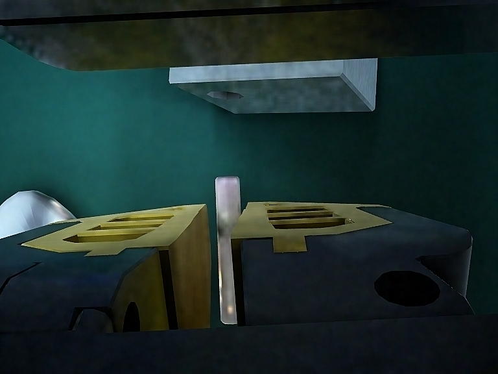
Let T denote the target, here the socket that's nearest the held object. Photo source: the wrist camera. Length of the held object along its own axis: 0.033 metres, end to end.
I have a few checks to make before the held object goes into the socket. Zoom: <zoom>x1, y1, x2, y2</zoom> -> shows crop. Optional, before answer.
<zoom>80, 80, 350, 350</zoom>
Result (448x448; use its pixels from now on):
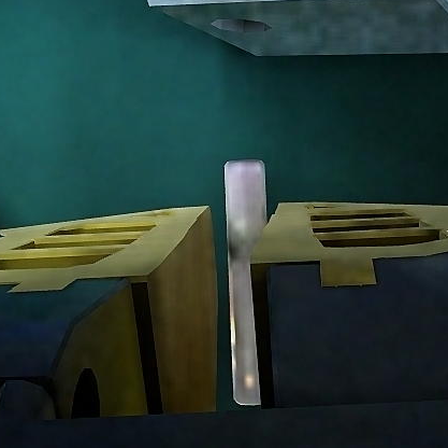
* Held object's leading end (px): [244, 161]
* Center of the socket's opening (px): [241, 25]
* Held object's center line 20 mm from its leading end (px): [250, 306]
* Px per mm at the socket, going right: 7.1
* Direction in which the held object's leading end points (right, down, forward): [-0.04, -1.00, 0.06]
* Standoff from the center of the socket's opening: 19.2 mm
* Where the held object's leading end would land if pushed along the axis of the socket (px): [253, 24]
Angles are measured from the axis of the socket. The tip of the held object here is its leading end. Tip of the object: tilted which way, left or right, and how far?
6° to the left
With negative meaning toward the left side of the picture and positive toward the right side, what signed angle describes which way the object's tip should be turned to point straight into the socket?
+6°
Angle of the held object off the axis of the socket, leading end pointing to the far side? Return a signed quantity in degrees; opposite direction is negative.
1
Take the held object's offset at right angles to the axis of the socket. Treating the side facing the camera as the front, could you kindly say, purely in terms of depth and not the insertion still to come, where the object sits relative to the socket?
In front of it
